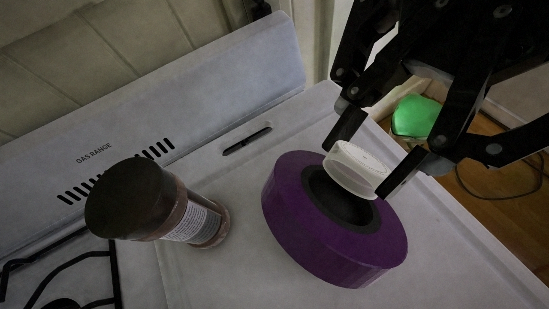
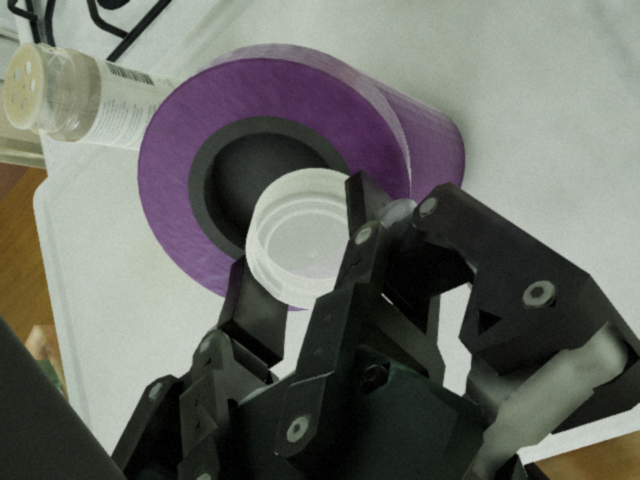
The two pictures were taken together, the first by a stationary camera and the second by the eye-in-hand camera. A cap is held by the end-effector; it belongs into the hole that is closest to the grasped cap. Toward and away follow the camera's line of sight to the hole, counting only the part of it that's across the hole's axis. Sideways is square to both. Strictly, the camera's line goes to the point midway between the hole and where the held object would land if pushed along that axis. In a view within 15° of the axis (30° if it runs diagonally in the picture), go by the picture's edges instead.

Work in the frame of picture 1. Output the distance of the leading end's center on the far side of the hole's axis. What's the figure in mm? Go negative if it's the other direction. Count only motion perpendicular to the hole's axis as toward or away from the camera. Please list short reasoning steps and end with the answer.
Picture 1: leading end at (349, 177), hole at (340, 194)
Picture 2: leading end at (316, 227), hole at (271, 198)
Let g be the gap along the axis, d the offset away from picture 1's camera, and s the offset to the right in picture 1
s ≈ -2.6 mm
In picture 1 it looks 13.5 mm out along the axis: 0.88 g + 0.48 d = 13.5
In picture 2 it looks 18.1 mm across the axis (right is positive): 0.99 d - 0.14 s = 18.1
Solving: g = 5.6 mm, d = 17.9 mm
So: +17.9
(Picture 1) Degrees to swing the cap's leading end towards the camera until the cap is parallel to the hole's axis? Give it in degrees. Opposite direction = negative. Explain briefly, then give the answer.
If it were straight, the cap would be seen about 66° from end-on
It's seen about 70° from end-on
Its back end leans 70 - 66 = 4° farther from the camera, so its leading end points closer to the camera
So: -4
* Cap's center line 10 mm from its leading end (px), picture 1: (357, 166)
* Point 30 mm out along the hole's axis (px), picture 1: (369, 159)
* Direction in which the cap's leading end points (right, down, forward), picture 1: [-0.43, 0.80, 0.43]
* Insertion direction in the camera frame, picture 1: [-0.40, 0.77, 0.49]
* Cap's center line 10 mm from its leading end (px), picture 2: (315, 242)
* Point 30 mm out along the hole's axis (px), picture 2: (252, 240)
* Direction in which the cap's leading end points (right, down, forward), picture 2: [0.05, -0.50, 0.86]
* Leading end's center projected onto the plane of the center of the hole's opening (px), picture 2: (318, 220)
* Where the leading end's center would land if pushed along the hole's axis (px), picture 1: (344, 182)
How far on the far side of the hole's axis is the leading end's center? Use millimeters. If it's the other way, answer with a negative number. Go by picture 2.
+1.6
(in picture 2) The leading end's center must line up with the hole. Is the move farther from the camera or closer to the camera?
Closer
